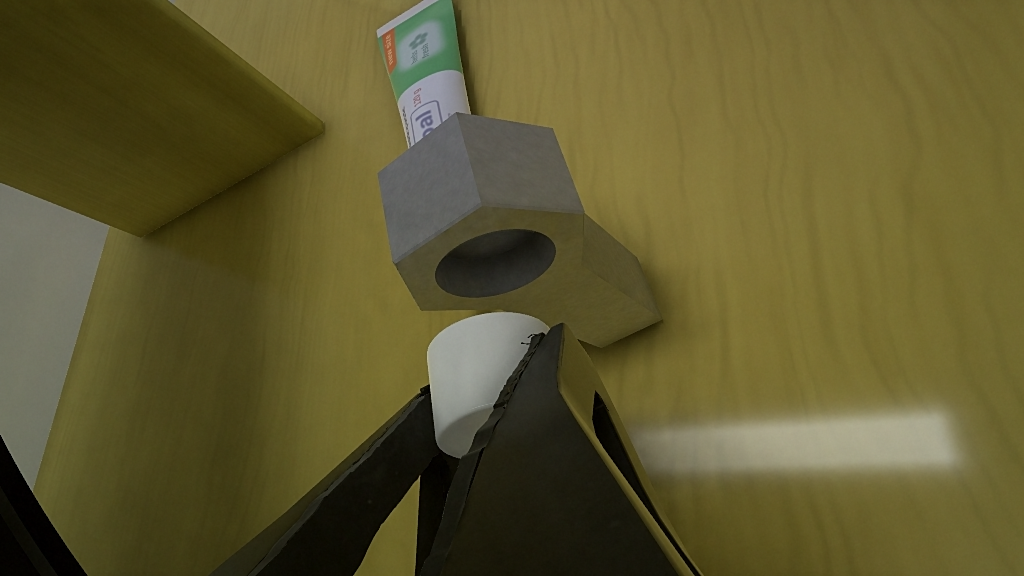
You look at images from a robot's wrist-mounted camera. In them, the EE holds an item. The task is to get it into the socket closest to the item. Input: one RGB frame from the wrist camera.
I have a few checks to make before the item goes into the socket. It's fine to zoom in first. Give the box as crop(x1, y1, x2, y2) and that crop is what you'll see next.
crop(360, 150, 660, 450)
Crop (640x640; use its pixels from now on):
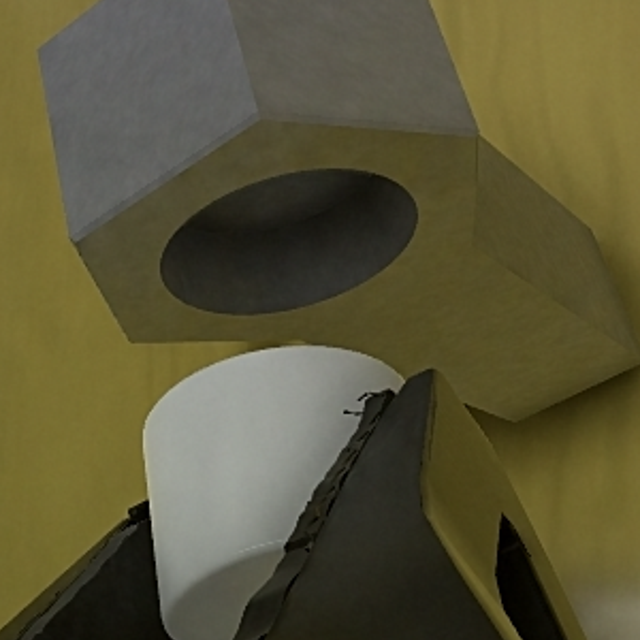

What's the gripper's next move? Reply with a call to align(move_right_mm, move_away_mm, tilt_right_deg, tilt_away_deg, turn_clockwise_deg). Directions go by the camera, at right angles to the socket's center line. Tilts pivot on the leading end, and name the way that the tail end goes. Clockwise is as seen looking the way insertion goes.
align(5.4, 0.5, 4, 10, 0)

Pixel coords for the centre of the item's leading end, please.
[279, 424]

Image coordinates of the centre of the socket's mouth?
[290, 248]

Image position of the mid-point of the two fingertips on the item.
[301, 496]

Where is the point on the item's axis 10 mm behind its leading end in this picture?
[294, 519]

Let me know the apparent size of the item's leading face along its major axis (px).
273

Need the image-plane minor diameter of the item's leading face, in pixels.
144

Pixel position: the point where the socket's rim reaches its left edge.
[162, 281]

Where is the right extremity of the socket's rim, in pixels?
[418, 215]

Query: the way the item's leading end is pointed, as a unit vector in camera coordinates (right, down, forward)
[-0.16, -0.78, 0.61]

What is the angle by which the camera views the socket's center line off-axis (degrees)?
60

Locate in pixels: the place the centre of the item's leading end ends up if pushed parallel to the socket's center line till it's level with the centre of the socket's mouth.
[238, 259]

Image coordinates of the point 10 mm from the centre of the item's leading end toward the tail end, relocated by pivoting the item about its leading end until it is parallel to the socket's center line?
[304, 525]
